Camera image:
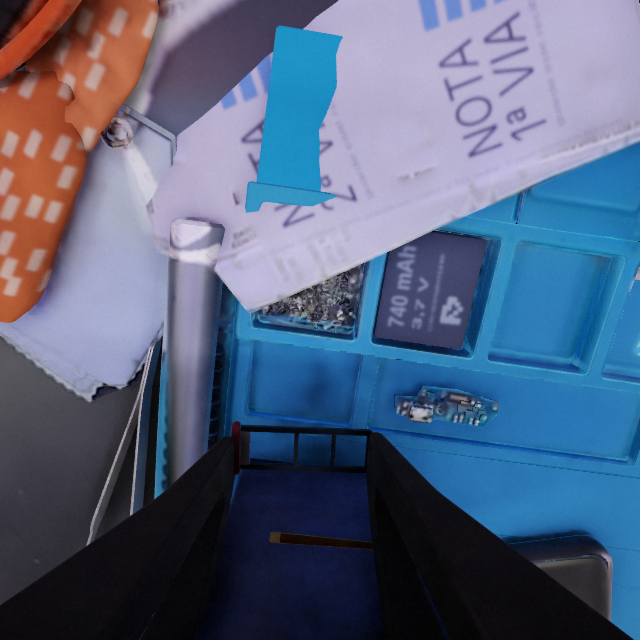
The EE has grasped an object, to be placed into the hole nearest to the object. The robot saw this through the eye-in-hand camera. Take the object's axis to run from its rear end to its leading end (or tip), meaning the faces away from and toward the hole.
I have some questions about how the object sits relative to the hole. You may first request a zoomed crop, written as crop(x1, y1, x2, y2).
crop(100, 280, 460, 640)
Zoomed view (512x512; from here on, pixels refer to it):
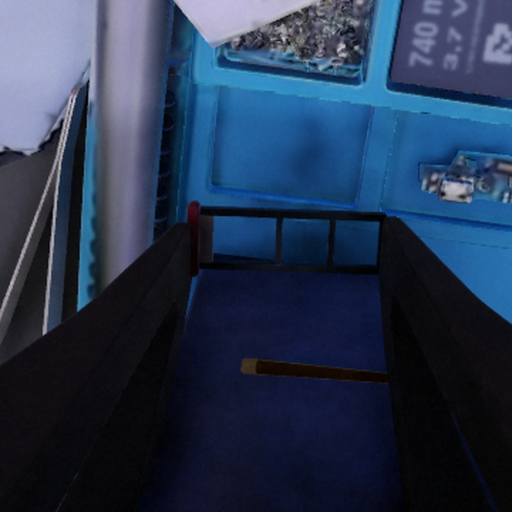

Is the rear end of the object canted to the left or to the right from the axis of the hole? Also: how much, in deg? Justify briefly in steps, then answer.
Leading end at (285, 277)
10 mm back along its center line: (286, 234)
If it were straight, that would be at (291, 235)
The difference has a component of 4.5 px to the left
At about 4.81 px/mm, that's 4.5 / 4.81 = 0.9 mm
Its rear end leans asin(0.9 / 10) = 5° that way, so its leading end points to the right
So: left, 5 degrees

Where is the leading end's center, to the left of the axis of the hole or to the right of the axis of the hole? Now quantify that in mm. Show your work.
Leading end at (285, 277), hole at (355, 377)
Gap along the axis ≈ 17.6 mm
Pushed straight in, it lands at (274, 347)
Its miss has a component of 84.3 px to the left
Scale that way ≈ 4.69 px/mm
Offset = 84.3 / 4.69 = 18.0 mm
So: left, 18.0 mm

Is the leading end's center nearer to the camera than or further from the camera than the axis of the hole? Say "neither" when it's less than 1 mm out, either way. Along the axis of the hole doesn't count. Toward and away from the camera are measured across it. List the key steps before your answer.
Leading end at (285, 277), hole at (355, 377)
Gap along the axis ≈ 17.6 mm
Pushed straight in, it lands at (274, 347)
Its miss has a component of 11.1 px further from the camera
Scale that way ≈ 3.65 px/mm
Offset = 11.1 / 3.65 = 3.0 mm
So: further

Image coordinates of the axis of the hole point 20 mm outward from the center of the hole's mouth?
(370, 294)

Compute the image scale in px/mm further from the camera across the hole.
3.8

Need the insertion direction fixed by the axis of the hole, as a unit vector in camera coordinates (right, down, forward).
[-0.14, 0.96, 0.22]

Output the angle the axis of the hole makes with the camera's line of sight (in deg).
47 degrees

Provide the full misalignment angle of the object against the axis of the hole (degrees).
5 degrees
